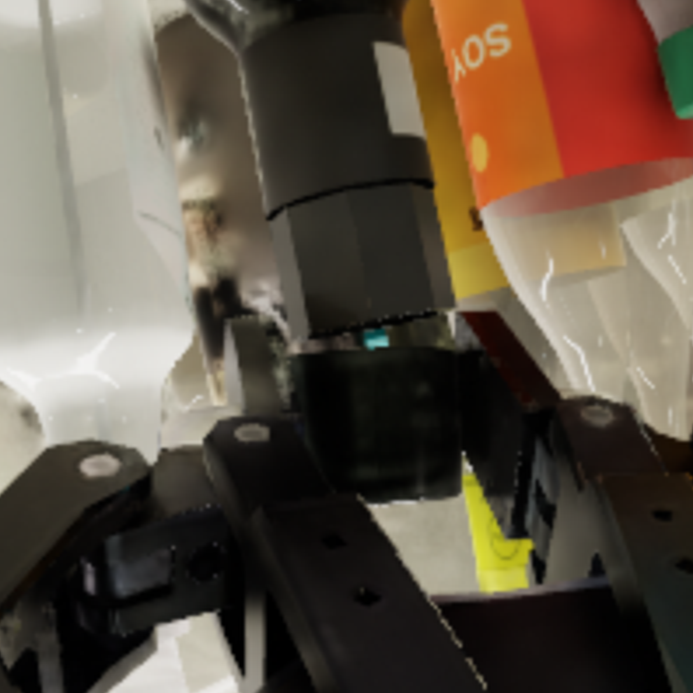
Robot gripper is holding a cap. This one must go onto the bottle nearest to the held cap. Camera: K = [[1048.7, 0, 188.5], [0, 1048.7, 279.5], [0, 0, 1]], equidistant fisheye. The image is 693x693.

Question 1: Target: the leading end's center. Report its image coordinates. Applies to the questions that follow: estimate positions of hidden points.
(358, 358)
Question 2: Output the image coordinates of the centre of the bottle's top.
(374, 325)
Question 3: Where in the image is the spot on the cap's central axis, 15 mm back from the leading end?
(363, 447)
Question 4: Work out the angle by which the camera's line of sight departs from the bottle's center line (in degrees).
87
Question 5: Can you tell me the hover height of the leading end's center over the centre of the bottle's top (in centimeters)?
0.49
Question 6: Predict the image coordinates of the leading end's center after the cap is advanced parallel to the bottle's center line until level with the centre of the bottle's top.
(352, 329)
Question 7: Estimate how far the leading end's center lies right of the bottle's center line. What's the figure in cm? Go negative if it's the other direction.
-0.37
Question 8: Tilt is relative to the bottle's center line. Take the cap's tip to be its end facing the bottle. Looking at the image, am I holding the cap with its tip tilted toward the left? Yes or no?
No
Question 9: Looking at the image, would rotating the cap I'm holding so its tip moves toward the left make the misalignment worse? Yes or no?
No
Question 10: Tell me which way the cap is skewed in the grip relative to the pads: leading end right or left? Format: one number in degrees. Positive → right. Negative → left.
-1
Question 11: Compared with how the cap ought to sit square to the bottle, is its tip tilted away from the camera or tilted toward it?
Away from the camera
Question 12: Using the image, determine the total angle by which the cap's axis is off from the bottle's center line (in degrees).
8
